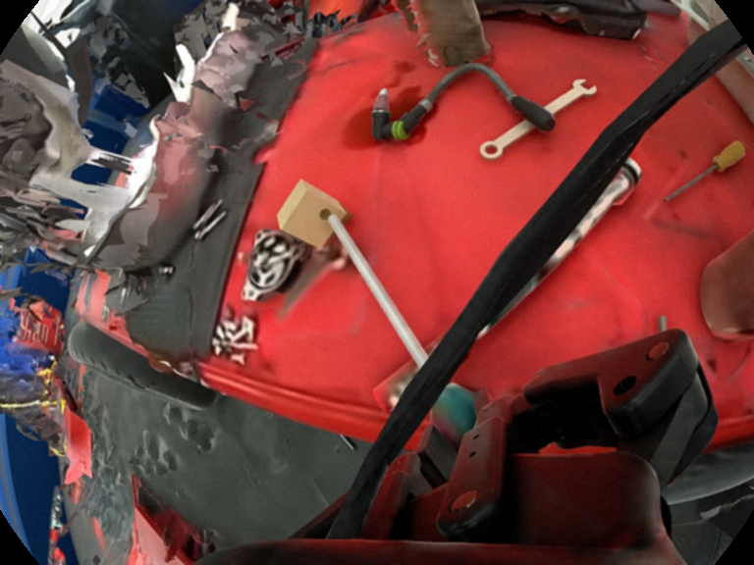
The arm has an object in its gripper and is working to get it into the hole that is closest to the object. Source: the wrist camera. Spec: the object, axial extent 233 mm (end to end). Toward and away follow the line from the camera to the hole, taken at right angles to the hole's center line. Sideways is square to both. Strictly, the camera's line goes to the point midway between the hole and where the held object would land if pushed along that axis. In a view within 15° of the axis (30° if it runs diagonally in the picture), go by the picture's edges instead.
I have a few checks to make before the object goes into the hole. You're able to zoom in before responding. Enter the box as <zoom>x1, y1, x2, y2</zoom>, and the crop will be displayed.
<zoom>290, 160, 390, 260</zoom>
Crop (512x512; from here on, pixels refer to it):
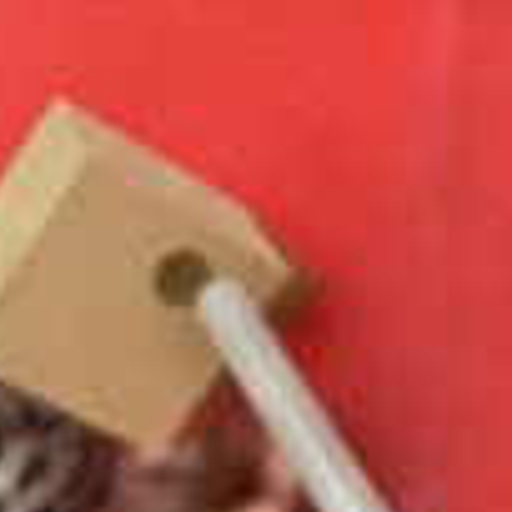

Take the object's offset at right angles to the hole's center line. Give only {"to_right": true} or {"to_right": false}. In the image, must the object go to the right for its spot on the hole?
{"to_right": false}

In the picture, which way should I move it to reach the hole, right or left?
left

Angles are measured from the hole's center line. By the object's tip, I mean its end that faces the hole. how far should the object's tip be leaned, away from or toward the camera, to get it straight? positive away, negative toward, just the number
+17°

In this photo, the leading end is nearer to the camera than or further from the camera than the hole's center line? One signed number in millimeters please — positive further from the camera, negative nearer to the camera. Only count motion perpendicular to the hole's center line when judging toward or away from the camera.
-0.1
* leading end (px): (216, 295)
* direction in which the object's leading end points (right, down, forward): [-0.47, -0.74, 0.49]
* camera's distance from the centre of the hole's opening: 22.1 cm
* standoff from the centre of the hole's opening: 9.7 mm
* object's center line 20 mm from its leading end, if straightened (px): (255, 360)
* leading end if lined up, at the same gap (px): (198, 306)
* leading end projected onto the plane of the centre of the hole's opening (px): (199, 267)
